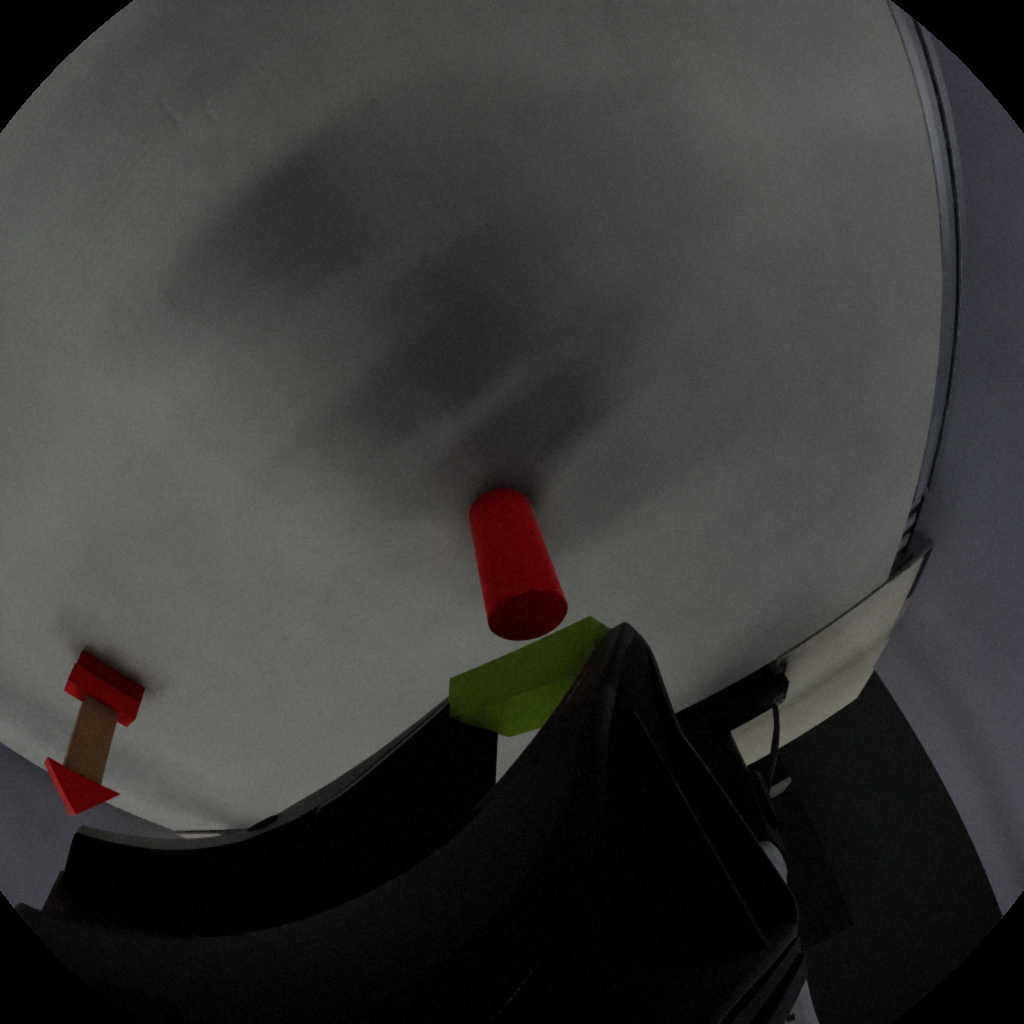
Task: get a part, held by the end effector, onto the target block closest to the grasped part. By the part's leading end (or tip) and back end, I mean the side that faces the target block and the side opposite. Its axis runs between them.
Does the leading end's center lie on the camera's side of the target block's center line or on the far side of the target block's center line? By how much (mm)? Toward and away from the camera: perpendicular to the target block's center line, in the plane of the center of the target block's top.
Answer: 2 mm to the far side
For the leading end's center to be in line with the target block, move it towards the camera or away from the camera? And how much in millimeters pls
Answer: 2 mm towards
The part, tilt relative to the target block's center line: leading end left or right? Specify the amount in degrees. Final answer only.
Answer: 11 deg right
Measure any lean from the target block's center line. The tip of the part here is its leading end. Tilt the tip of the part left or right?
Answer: Left
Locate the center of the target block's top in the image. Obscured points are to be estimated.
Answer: (528, 617)
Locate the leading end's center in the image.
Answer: (542, 666)
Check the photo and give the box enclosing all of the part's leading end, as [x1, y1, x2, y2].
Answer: [449, 614, 642, 700]
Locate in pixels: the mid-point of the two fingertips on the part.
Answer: (522, 666)
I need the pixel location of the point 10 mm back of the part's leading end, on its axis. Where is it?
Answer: (544, 698)
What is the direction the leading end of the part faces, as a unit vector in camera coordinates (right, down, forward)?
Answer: [-0.02, -0.70, 0.72]
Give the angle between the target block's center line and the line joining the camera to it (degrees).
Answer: 53
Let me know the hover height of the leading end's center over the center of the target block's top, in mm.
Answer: 16
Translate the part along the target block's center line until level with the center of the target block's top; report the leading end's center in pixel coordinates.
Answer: (529, 621)
